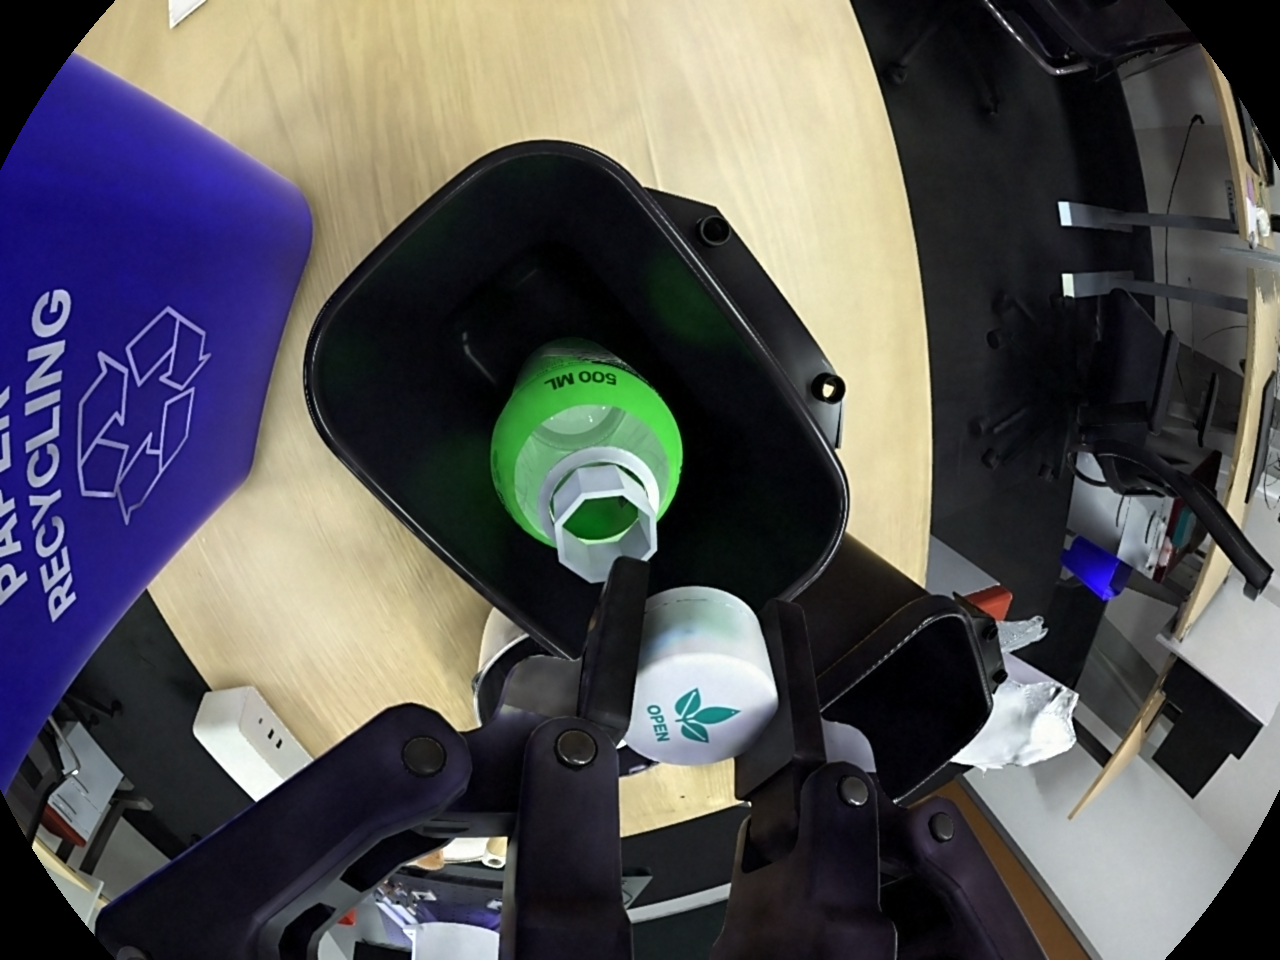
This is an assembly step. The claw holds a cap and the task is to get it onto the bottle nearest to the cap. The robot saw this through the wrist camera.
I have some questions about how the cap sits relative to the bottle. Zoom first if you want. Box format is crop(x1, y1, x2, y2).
crop(540, 470, 860, 790)
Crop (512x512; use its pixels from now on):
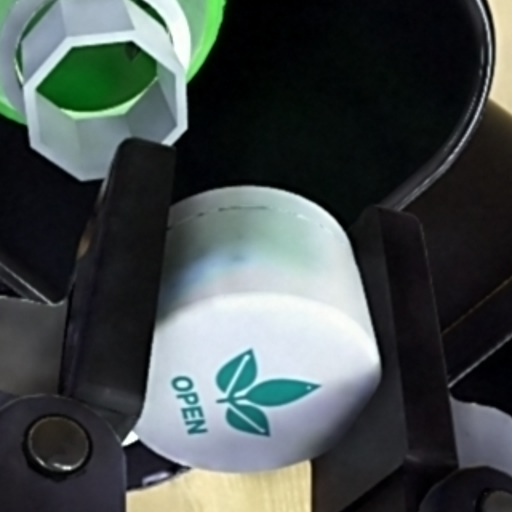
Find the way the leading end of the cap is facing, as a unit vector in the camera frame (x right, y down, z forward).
[0.03, -0.34, 0.94]
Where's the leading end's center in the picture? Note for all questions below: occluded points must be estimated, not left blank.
x=239, y=280
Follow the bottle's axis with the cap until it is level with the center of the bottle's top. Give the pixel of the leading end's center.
x=201, y=189
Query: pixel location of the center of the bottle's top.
x=107, y=108
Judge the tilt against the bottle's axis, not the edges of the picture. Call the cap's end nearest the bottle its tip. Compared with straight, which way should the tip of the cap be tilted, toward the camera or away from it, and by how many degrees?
Toward the camera, 4°
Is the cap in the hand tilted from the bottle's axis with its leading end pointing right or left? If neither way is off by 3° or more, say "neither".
right
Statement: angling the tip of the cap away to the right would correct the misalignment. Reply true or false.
false
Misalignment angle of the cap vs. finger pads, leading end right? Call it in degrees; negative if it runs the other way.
0
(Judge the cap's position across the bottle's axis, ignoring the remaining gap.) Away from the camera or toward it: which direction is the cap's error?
Away from the camera.
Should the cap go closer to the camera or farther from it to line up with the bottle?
Closer
